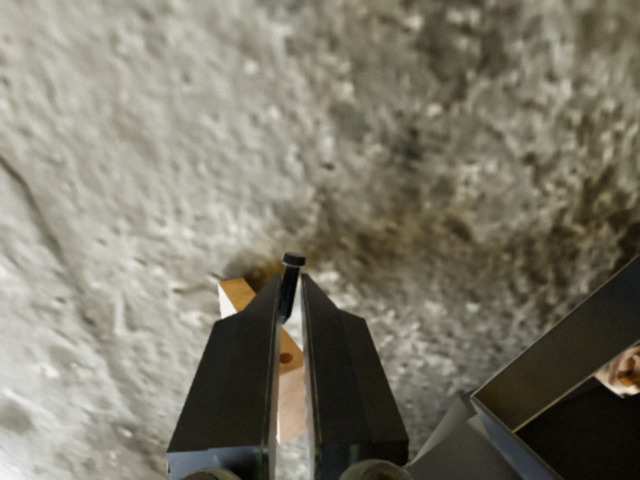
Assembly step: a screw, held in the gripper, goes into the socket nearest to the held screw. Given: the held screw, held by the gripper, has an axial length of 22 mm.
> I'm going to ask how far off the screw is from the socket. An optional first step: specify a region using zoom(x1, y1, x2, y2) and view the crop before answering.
zoom(160, 220, 390, 450)
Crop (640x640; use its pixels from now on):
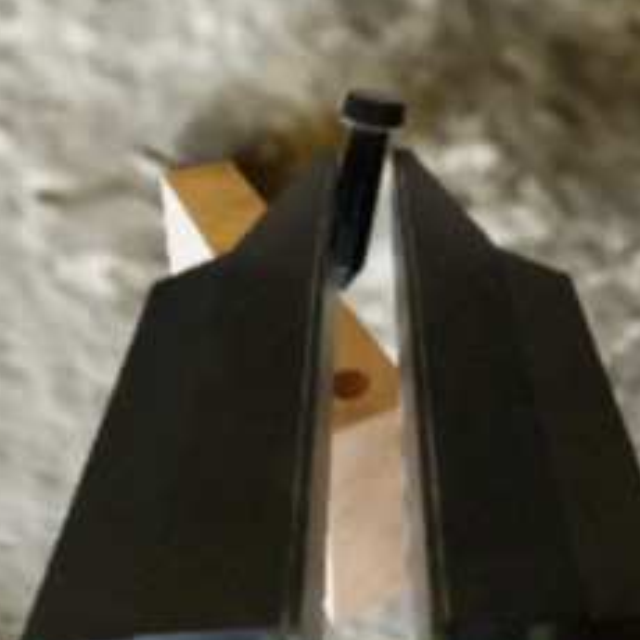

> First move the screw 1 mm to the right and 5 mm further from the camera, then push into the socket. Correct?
No. Tilt the screw's tail end 11.6° to the left and 12.0° nearer to the camera, pivoting on its leading end. Then make that move, and guide it straight in.

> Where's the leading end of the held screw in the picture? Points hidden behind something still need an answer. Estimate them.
(339, 289)

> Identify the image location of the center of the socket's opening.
(348, 384)

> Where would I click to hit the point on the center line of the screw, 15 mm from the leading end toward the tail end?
(364, 158)

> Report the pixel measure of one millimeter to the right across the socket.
8.3

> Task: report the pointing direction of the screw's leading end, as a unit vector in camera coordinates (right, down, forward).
[-0.19, 0.98, 0.11]

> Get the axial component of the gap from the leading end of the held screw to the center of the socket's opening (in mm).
17

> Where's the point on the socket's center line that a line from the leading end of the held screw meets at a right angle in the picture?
(345, 265)

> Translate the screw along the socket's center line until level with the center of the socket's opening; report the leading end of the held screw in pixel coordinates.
(343, 412)
